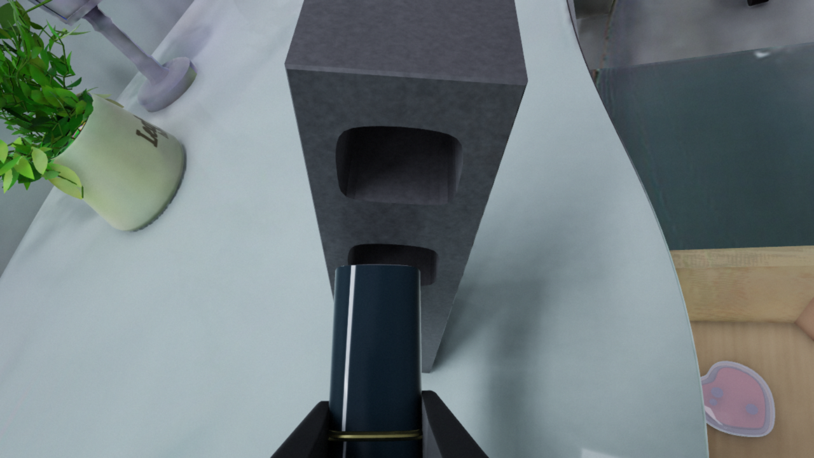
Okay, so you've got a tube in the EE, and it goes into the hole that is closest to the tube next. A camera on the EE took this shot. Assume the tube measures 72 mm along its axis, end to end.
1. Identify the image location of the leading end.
(378, 272)

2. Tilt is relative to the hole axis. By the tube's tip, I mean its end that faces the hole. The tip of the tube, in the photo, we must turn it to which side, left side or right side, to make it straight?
right

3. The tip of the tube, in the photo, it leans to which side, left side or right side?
left

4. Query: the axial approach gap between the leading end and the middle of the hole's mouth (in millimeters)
6.1 mm

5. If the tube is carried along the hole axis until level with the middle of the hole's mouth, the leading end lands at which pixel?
(379, 251)

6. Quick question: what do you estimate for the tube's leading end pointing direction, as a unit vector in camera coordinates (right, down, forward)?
[0.00, -0.95, 0.33]

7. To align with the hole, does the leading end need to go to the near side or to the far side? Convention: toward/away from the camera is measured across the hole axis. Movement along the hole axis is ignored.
Far side

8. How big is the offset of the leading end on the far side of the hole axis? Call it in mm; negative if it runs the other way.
-7.1

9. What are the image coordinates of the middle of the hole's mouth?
(393, 266)

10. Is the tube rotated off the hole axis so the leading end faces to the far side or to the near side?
Near side

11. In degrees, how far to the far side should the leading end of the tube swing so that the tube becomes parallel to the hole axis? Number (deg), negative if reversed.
+14.4

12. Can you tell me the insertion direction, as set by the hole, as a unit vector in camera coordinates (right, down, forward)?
[0.04, -0.83, 0.55]
